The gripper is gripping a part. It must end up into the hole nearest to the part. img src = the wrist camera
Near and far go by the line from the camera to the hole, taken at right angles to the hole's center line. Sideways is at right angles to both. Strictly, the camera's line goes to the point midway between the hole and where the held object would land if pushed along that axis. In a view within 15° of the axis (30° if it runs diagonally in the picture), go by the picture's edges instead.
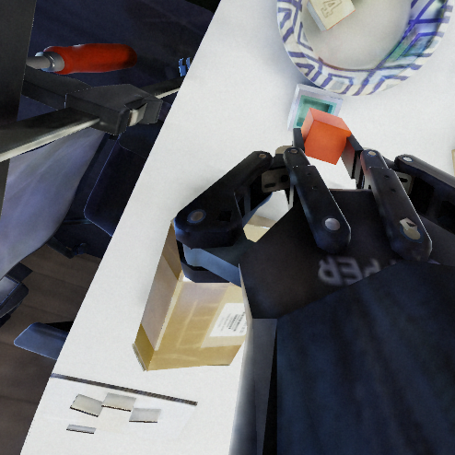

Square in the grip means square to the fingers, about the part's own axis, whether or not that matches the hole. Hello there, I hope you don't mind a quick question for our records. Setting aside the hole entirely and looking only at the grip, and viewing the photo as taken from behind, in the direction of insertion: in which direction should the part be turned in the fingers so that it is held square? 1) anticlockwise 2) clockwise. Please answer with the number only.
1
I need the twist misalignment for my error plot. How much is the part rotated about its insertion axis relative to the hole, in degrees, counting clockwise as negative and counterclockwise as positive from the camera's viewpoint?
-5°
